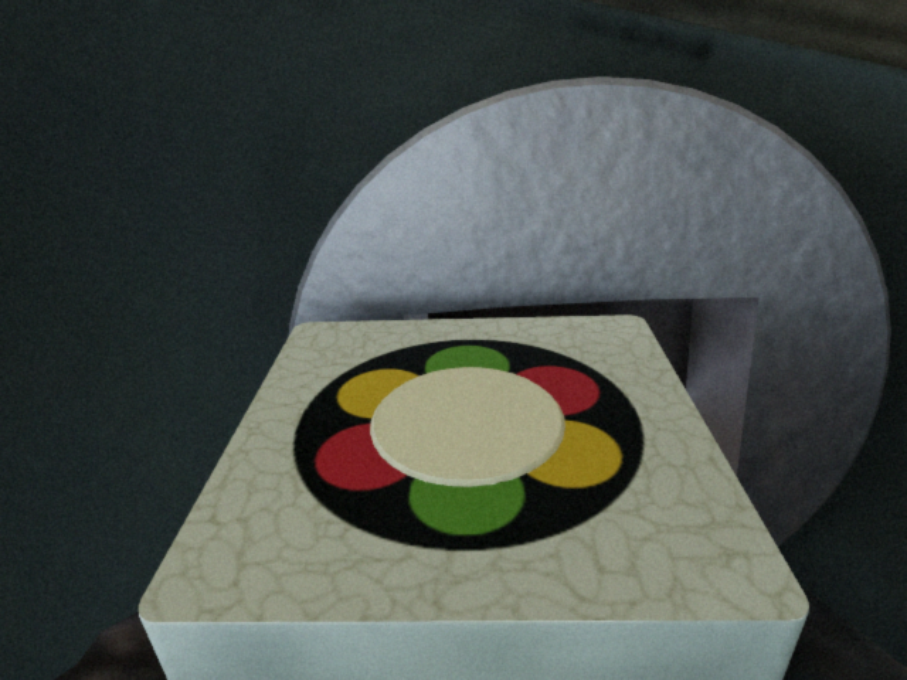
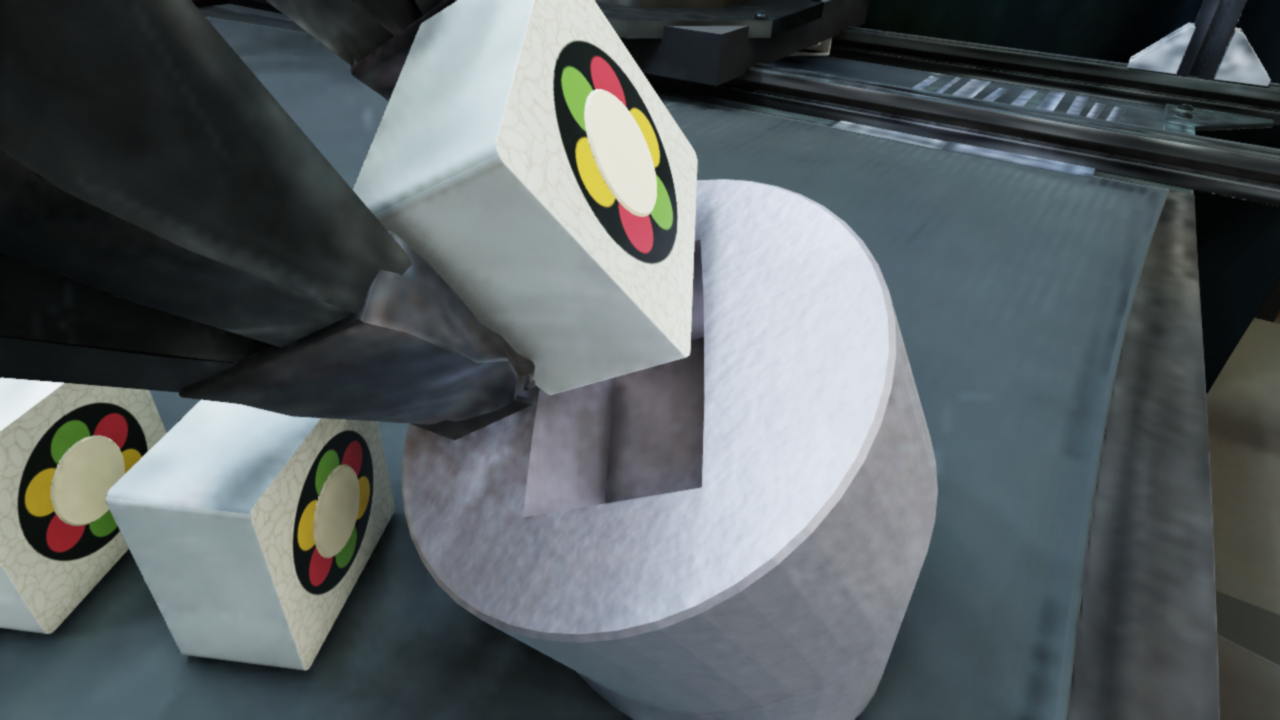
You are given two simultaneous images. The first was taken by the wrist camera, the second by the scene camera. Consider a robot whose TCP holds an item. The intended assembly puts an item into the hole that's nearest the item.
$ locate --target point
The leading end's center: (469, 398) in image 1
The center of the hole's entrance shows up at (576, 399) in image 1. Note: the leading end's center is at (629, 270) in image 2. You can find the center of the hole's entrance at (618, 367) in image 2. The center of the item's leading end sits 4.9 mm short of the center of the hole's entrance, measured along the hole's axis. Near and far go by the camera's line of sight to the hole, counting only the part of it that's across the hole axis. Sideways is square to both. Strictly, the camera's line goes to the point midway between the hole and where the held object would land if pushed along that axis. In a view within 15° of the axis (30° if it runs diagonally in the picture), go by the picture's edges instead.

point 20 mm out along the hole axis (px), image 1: (604, 497)
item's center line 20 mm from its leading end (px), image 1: (470, 525)
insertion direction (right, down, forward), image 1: [0.06, -0.38, 0.92]
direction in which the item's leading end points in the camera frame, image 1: [0.02, -0.48, 0.88]
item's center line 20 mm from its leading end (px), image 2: (545, 177)
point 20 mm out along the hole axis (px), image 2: (546, 276)
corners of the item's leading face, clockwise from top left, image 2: (583, 203), (697, 155), (690, 361), (552, 399)
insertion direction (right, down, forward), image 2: [0.42, 0.56, 0.72]
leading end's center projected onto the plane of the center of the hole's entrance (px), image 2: (643, 291)
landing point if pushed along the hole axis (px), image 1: (471, 380)
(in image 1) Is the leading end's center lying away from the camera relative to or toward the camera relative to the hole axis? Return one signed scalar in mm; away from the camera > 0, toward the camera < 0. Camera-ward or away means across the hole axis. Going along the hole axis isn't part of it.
-4.1
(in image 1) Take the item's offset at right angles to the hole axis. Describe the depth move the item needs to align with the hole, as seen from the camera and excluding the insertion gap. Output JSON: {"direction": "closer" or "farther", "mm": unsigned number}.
{"direction": "farther", "mm": 4.1}
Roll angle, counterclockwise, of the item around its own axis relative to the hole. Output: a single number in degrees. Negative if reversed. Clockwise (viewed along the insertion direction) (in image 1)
-3
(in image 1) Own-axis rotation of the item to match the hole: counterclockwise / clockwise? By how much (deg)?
3 deg counterclockwise
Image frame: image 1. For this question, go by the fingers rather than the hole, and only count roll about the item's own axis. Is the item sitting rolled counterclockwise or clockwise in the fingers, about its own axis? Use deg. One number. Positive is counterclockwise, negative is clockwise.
-1
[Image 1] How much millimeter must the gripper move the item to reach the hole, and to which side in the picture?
13.0 mm to the right
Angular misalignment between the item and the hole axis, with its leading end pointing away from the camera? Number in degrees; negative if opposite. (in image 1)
-7
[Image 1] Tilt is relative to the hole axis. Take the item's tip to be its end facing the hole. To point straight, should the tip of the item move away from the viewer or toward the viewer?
away
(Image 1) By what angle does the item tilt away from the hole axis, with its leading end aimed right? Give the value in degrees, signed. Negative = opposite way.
-1
